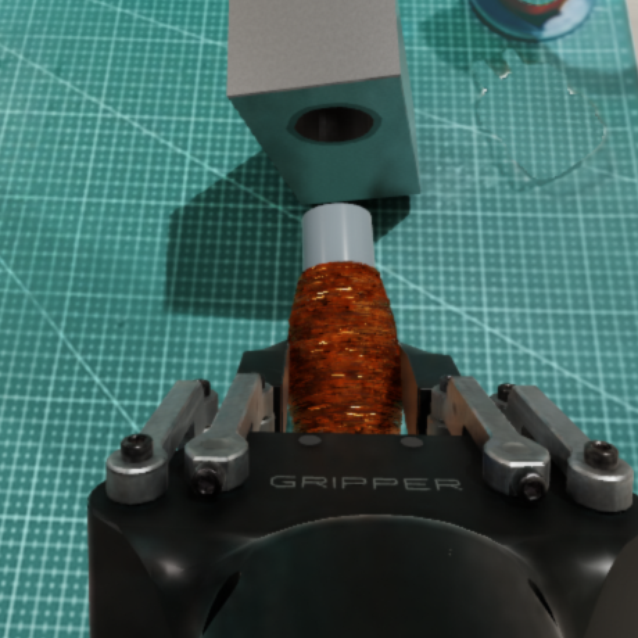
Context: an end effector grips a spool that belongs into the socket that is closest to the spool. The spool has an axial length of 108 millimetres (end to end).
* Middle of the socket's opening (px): (334, 125)
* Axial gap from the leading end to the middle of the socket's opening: 37.3 mm
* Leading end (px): (336, 219)
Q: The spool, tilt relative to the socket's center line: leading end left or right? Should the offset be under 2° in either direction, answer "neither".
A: neither
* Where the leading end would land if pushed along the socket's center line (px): (333, 125)
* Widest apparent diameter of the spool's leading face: 70 px
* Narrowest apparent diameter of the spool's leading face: 31 px
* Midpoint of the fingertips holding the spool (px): (342, 348)
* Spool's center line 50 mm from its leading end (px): (343, 358)
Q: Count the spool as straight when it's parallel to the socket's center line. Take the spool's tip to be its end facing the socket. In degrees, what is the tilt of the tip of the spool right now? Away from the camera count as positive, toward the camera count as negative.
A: +9°
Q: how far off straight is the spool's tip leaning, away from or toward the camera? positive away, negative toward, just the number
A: +9°
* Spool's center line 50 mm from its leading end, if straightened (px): (341, 363)
